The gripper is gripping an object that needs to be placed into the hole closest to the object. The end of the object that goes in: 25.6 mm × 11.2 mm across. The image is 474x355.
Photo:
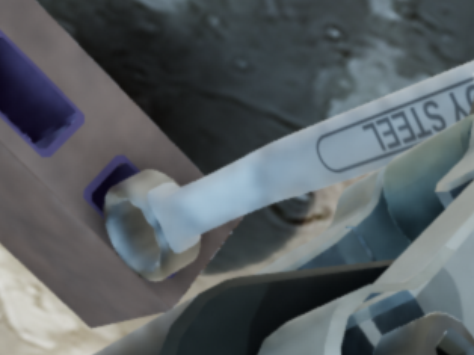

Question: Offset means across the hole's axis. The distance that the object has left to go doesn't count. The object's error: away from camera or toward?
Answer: Toward the camera.
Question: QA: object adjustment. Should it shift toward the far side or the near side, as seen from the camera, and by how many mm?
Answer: Far side, 5.9 mm
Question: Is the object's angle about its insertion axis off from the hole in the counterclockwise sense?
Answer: No.
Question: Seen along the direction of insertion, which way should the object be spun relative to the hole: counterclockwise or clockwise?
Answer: It should be spun counterclockwise.
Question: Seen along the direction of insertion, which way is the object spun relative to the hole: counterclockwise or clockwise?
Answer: It's spun clockwise.
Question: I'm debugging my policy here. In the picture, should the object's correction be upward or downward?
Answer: Upward
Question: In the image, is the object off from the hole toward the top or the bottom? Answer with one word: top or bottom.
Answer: bottom
